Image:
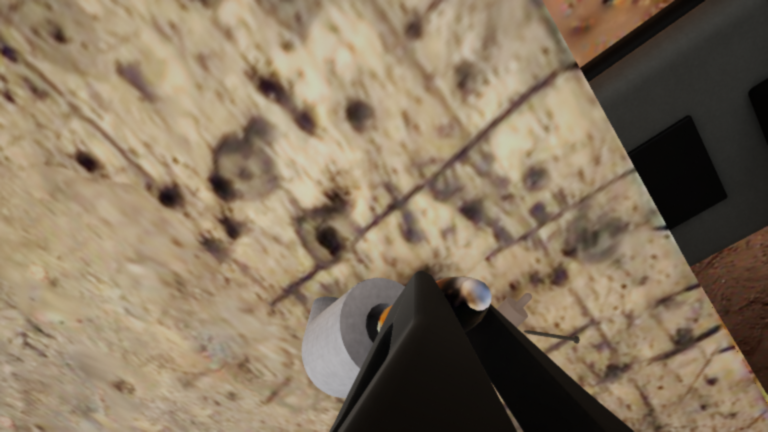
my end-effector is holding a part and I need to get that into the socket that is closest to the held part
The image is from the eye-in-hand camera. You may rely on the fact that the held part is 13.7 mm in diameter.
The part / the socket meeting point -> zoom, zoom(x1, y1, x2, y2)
zoom(310, 220, 520, 430)
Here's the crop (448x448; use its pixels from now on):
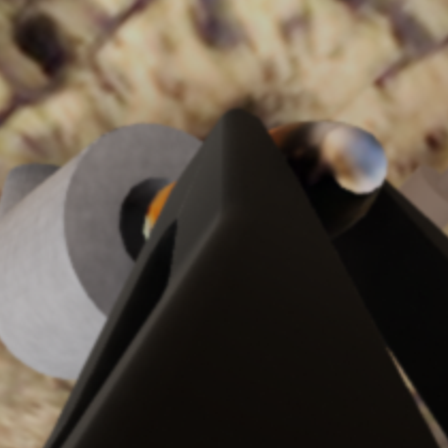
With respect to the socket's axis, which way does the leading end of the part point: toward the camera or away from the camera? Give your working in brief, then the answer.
If it were straight, the part would be seen about 34° from end-on
It's seen about 20° from end-on
Its tail end leans 34 - 20 = 14° toward the camera, so its leading end points away from the camera
Answer: away
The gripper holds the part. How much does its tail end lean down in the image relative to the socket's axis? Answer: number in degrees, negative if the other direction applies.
2
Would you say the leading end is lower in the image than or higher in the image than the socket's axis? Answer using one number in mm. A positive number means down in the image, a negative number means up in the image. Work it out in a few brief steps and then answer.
Leading end at (188, 229), socket at (165, 227)
Gap along the axis ≈ 5.5 mm
Pushed straight in, it lands at (169, 239)
Its miss has a component of 12.2 px down in the image
Scale that way ≈ 7.14 px/mm
Offset = 12.2 / 7.14 = 1.7 mm
Answer: 1.7
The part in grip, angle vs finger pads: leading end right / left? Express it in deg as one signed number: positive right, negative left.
1
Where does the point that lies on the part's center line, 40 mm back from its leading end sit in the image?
(322, 179)
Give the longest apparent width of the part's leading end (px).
98 px
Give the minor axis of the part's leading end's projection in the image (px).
89 px
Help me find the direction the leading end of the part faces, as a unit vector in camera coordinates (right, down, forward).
[-0.30, 0.37, 0.88]
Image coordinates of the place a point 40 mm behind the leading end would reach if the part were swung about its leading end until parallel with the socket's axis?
(379, 130)
